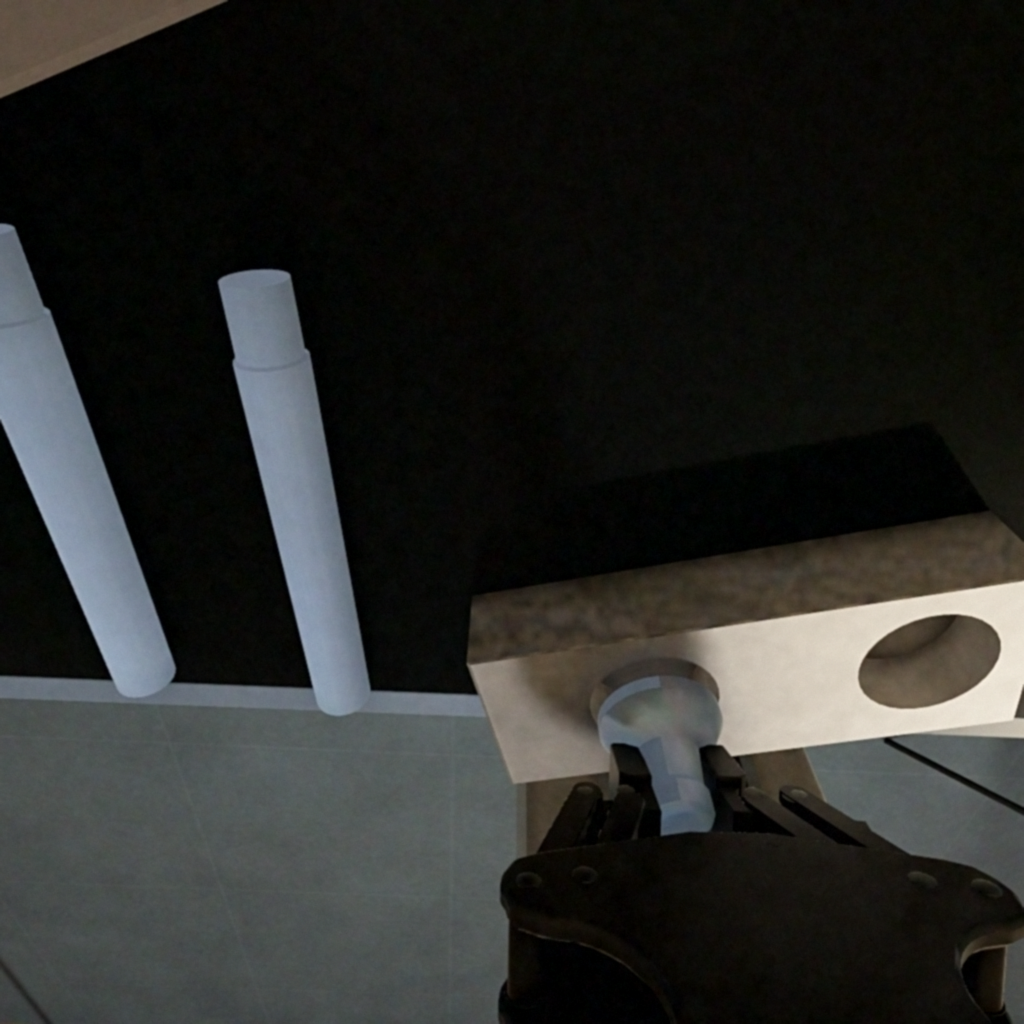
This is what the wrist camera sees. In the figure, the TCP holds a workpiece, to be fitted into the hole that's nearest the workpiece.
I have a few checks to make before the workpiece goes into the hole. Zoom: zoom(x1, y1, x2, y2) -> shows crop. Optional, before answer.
zoom(510, 580, 820, 890)
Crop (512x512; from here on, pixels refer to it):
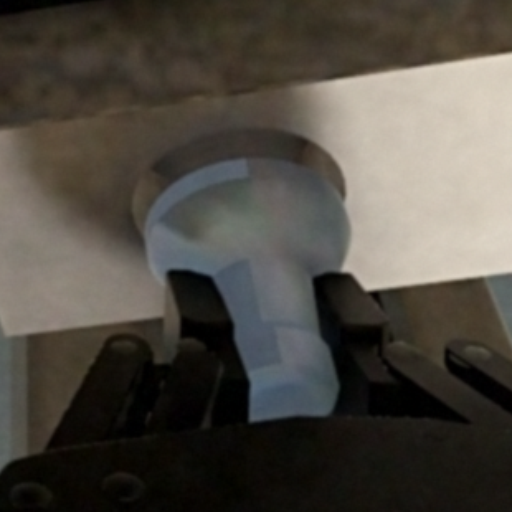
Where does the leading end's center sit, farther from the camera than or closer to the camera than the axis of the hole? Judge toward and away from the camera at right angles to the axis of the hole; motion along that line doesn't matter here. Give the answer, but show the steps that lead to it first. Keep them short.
Leading end at (245, 227), hole at (238, 202)
Gap along the axis ≈ 2.7 mm
Pushed straight in, it lands at (242, 215)
Its miss has a component of 14.2 px farther from the camera
Scale that way ≈ 3.75 px/mm
Offset = 14.2 / 3.75 = 3.8 mm
Final answer: farther
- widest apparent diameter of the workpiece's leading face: 202 px
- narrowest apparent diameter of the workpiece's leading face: 131 px
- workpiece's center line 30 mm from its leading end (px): (279, 385)
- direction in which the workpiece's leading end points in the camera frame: [0.01, -0.55, 0.83]
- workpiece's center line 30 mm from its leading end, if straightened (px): (278, 386)
